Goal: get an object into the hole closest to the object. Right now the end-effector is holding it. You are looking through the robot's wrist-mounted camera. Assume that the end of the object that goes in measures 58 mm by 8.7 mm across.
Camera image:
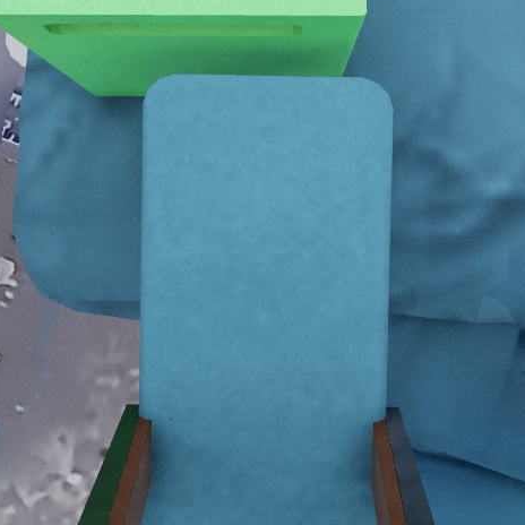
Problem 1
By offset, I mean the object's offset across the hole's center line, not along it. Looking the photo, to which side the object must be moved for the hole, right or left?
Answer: Left
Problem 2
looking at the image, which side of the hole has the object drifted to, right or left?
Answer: right
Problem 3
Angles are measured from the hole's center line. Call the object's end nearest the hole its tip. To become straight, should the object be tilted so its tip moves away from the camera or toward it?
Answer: It should be tilted so its tip moves away from the camera.
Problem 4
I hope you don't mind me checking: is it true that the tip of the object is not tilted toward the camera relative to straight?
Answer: No
